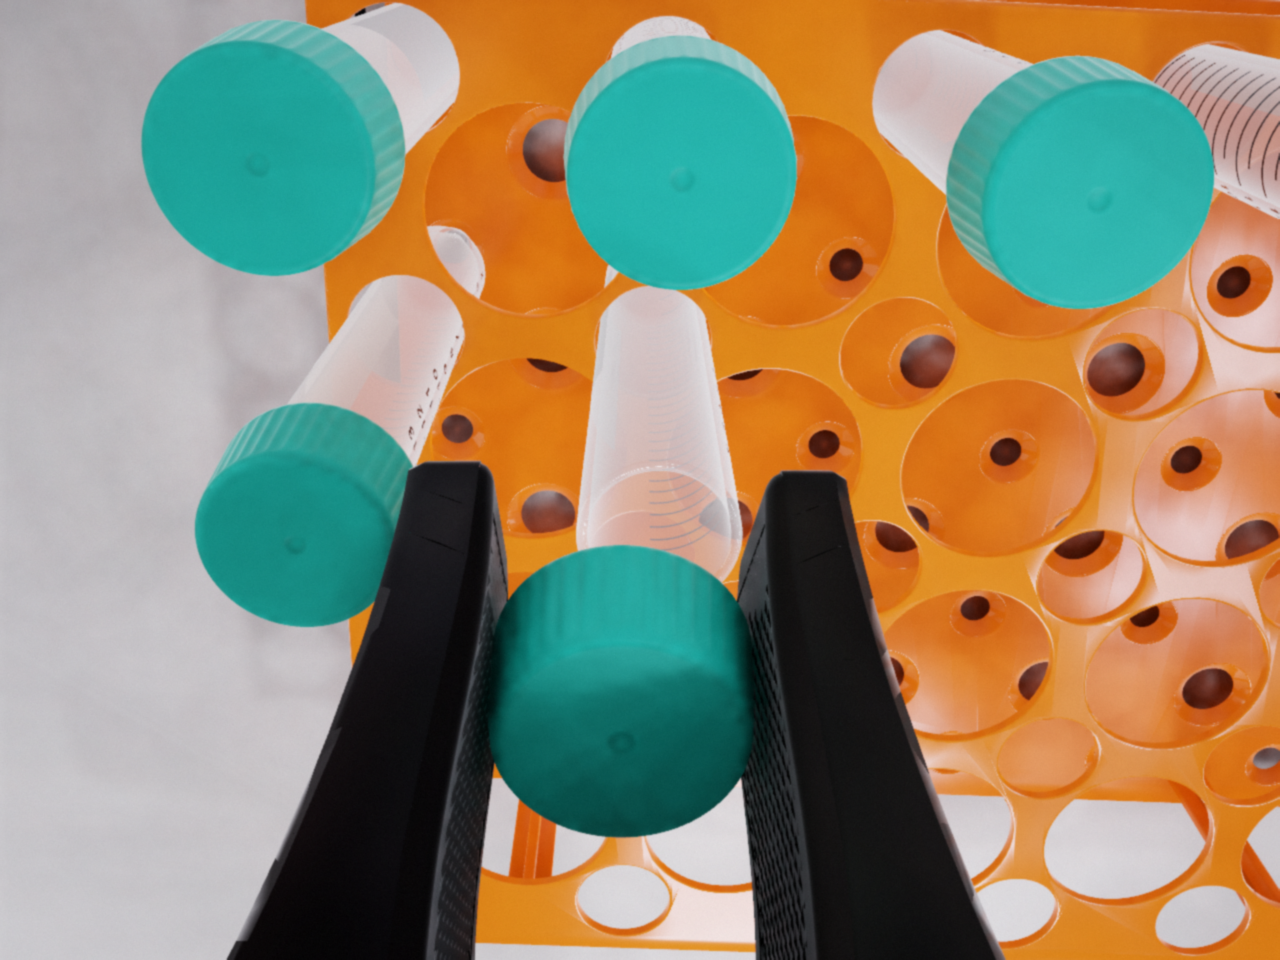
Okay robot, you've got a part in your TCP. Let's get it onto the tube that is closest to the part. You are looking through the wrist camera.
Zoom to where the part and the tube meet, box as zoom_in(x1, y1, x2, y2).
zoom_in(380, 380, 920, 920)
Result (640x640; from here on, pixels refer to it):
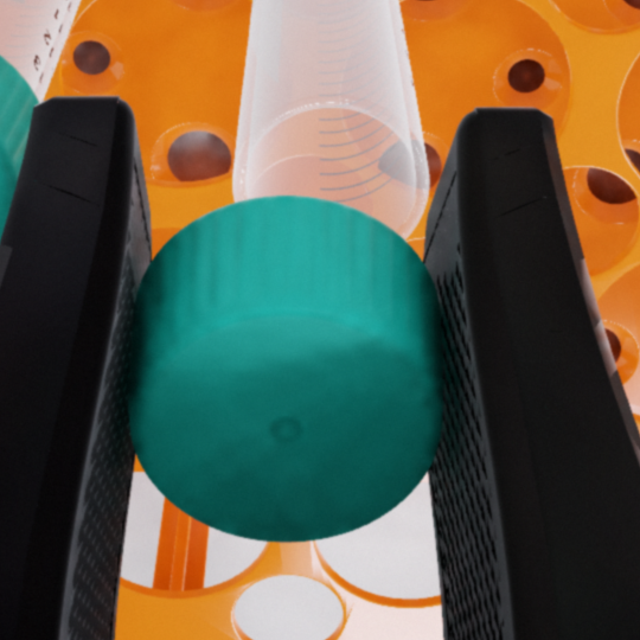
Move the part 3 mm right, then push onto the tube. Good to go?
No. Swing the part's tail end 3° toward the camera, pivoting on its leading end. Then make that move, and guide it straight on.
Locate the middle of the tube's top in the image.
(331, 185)
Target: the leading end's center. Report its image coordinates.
(287, 323)
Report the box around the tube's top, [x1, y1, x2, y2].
[231, 97, 428, 270]
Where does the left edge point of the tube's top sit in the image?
(231, 185)
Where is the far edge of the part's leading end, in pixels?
(288, 441)
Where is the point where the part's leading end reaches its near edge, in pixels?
(285, 192)
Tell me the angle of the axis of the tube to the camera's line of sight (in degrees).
28°
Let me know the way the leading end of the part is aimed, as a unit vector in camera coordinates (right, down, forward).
[0.00, -0.48, 0.88]
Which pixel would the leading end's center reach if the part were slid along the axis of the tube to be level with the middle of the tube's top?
(290, 181)
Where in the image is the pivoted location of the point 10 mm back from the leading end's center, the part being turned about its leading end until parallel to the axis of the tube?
(285, 412)
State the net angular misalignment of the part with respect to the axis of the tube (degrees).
3°
